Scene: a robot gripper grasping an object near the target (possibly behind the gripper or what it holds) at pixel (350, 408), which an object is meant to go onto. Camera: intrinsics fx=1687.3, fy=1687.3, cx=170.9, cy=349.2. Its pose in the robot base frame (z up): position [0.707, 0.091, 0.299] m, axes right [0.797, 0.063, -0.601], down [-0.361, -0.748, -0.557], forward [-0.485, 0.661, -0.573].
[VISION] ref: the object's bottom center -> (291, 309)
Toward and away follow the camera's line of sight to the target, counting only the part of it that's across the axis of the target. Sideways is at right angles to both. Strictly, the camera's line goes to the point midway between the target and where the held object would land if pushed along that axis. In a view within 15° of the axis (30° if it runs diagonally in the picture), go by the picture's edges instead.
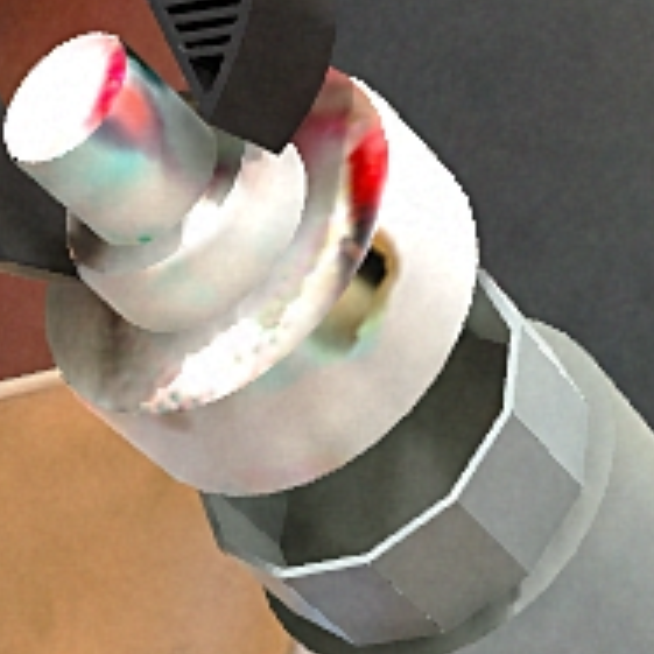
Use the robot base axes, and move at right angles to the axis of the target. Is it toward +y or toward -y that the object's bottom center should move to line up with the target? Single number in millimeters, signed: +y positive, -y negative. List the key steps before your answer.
Move to the right ≈ -4.1 mm, along [0.85, 0.53, 0.00]
Move further from the camera ≈ -17.8 mm, along [-0.53, 0.85, 0.00]
y: -4.1 × 0.53 + -17.8 × 0.85 = -17.3 mm
Answer: -17.3
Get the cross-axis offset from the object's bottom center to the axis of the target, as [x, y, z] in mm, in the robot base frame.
[6.0, -17.3, 0.0]
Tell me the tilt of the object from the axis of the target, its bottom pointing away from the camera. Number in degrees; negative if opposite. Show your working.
Bottom at (291, 309)
50 mm back along its center line: (88, 119)
If it were straight, that would be at (80, 94)
The difference has a component of 20.3 px nearer to the camera
At about 3.51 px/mm, that's 20.3 / 3.51 = 5.8 mm
Its back end leans asin(5.8 / 50) = 7° that way, so its bottom points further from the camera
Answer: 7
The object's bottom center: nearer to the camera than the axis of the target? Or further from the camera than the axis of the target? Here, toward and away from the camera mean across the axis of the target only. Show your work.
Bottom at (291, 309), target at (350, 408)
Gap along the axis ≈ 6.8 mm
Pushed straight on, it lands at (316, 334)
Its miss has a component of 76.7 px further from the camera
Scale that way ≈ 4.31 px/mm
Offset = 76.7 / 4.31 = 17.8 mm
Answer: further
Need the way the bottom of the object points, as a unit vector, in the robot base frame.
[-0.03, 0.11, -0.99]
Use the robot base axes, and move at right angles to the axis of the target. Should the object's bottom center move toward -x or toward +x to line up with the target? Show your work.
Move to the right ≈ -4.1 mm, along [0.85, 0.53, 0.00]
Move further from the camera ≈ -17.8 mm, along [-0.53, 0.85, 0.00]
x: -4.1 × 0.85 + -17.8 × -0.53 = 5.9 mm
Answer: +x
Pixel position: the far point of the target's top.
(271, 326)
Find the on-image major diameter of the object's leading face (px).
411 px
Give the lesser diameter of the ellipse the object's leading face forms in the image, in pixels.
284 px
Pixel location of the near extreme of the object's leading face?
(402, 418)
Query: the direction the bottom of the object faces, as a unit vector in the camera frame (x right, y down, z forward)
[0.58, 0.48, 0.66]
